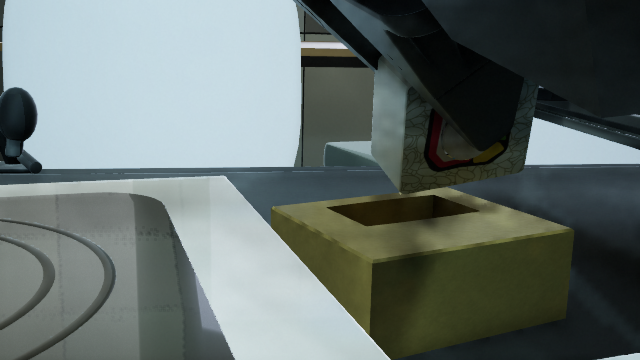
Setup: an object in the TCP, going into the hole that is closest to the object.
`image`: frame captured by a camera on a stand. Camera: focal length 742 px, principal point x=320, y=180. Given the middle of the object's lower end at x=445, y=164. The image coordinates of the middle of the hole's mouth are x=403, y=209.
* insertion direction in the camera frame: [-0.02, 0.98, 0.21]
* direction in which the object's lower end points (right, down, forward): [0.00, 0.84, 0.54]
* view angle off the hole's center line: 76°
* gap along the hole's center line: 12.4 mm
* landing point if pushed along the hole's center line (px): x=443, y=209
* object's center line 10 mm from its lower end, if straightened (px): x=448, y=128

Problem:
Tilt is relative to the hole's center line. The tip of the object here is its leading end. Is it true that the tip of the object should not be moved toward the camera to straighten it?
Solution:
No

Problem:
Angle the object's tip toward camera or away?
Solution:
toward

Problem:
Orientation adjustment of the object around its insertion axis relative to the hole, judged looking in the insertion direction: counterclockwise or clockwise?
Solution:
counterclockwise

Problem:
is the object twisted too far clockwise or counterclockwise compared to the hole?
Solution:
clockwise

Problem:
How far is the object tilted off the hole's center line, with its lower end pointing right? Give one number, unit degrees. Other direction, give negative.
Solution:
-2

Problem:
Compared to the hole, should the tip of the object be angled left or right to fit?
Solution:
Right.

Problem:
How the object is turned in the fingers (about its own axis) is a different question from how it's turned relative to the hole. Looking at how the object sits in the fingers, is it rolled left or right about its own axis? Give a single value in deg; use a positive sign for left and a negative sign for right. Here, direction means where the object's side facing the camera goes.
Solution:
11

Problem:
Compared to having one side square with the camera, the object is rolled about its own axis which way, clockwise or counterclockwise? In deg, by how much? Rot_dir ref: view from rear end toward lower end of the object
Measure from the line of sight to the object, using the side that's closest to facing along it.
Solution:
30° counterclockwise

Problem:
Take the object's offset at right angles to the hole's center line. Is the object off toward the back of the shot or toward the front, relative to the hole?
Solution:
Toward the back

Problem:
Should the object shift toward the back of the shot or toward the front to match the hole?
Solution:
Toward the front
